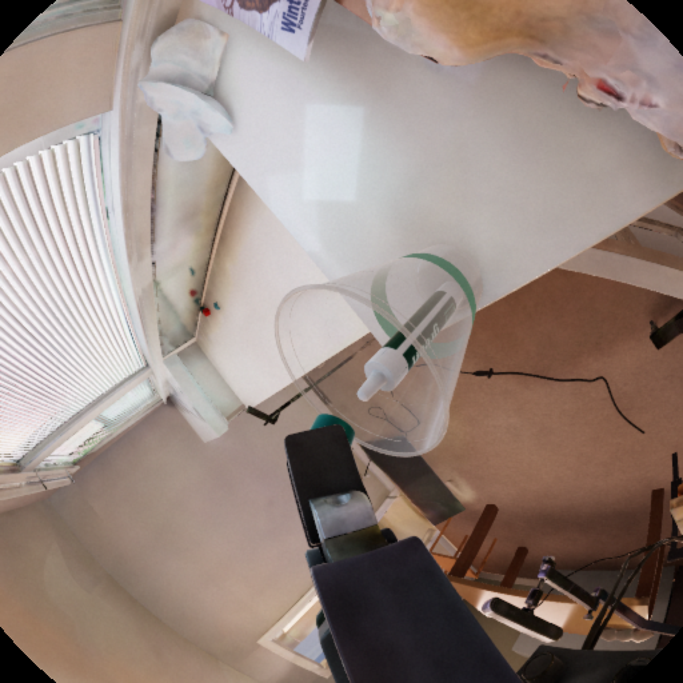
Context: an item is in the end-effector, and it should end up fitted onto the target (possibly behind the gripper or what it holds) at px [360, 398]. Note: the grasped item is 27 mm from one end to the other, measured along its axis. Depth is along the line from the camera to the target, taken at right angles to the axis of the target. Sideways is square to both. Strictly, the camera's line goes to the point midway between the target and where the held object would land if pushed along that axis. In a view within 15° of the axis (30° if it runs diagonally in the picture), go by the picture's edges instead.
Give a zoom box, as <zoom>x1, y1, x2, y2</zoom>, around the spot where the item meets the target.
<zoom>280, 350, 420, 490</zoom>
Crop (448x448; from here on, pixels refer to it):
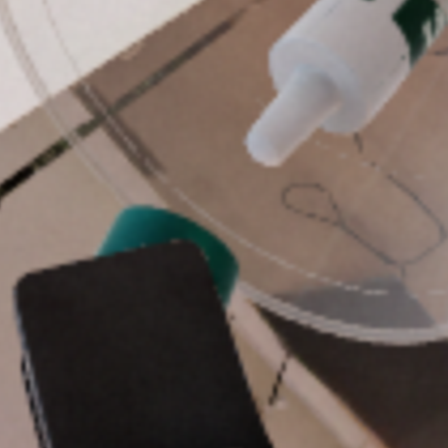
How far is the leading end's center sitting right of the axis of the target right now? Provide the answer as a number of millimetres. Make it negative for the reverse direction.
0.4
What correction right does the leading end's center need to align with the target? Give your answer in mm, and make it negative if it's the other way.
-0.4
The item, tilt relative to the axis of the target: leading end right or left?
left
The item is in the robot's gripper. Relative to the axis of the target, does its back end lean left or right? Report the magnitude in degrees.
17.7 degrees right
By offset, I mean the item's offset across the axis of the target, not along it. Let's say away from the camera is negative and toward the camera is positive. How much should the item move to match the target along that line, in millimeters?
-2.7 mm
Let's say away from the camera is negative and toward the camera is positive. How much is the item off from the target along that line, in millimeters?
+2.7 mm
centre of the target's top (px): (256, 156)
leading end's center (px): (178, 244)
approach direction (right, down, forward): [0.61, -0.53, 0.58]
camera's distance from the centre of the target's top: 13.6 cm
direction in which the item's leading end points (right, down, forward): [0.35, -0.69, 0.63]
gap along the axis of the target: 18.8 mm
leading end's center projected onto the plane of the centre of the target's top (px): (265, 150)
